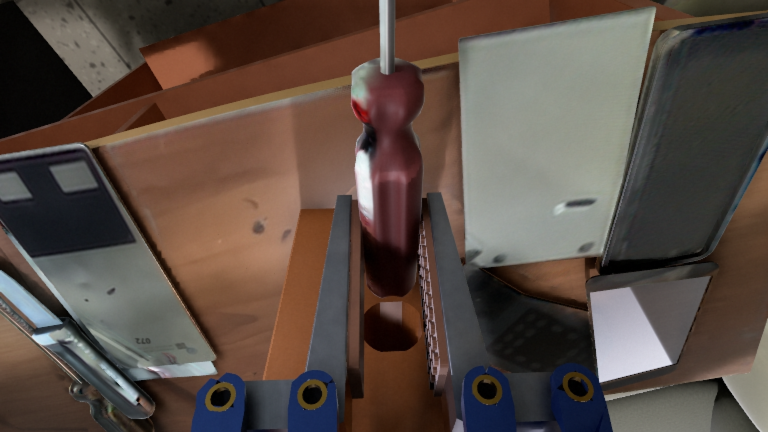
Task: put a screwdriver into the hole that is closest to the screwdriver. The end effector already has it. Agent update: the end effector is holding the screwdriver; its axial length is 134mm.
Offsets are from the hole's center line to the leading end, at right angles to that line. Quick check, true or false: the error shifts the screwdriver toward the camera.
False

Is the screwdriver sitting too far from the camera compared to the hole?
Yes

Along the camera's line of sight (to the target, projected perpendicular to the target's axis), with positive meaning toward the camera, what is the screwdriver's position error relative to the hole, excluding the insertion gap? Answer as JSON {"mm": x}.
{"mm": -12}

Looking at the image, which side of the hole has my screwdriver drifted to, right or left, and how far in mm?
Left, 1 mm

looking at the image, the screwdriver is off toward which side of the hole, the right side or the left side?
the left side

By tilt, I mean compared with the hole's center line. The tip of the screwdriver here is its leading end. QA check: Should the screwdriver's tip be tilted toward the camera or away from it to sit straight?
The tip should be tilted 12° toward the camera.

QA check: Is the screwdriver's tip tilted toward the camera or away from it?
The tip is tilted 12° away from the camera.
